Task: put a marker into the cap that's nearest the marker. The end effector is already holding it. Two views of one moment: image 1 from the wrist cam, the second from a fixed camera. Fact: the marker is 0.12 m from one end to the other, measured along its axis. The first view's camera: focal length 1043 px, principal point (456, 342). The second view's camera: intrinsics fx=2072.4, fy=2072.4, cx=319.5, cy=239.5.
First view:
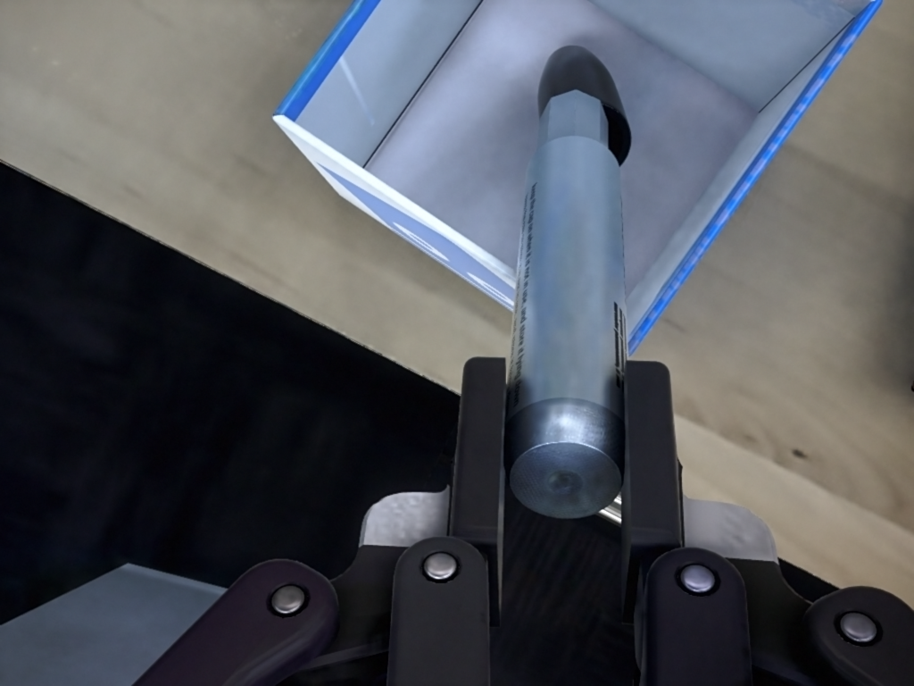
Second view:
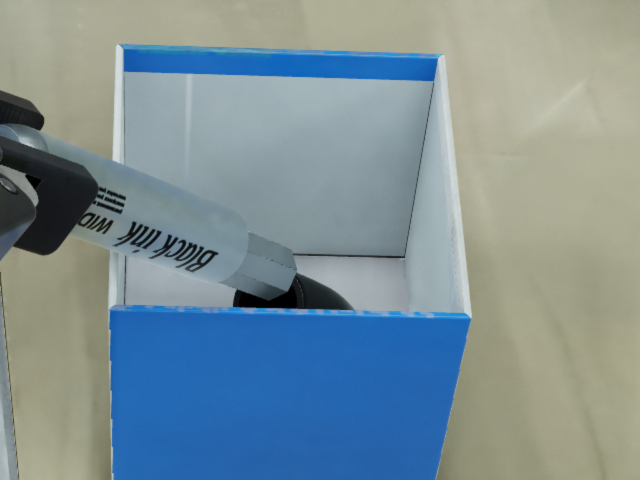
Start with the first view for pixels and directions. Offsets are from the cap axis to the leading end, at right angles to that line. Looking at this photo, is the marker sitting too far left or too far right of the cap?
It's sitting too far left.
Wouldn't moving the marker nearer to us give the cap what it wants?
No
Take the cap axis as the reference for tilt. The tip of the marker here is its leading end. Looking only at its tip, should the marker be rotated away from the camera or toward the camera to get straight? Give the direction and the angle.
Away from the camera, 2.2°
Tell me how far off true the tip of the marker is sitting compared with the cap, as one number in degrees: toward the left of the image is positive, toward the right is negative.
-6.2°
